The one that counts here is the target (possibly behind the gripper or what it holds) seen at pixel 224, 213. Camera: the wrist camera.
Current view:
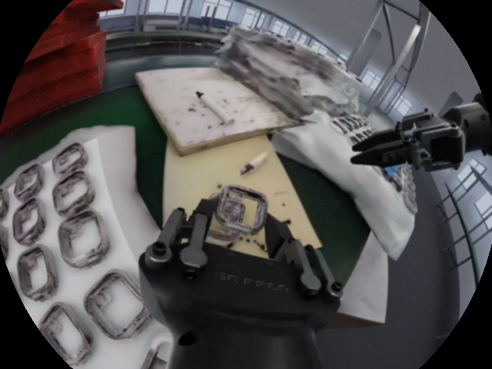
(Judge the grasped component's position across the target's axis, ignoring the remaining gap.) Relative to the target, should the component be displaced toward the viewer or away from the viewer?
Toward the viewer

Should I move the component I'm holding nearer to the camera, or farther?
I should move it nearer.

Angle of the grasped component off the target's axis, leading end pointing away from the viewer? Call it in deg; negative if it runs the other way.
+11
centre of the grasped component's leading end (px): (241, 210)
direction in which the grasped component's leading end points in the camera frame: [-0.25, 0.47, 0.85]
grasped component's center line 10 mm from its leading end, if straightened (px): (244, 205)
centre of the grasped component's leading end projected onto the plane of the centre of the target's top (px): (238, 214)
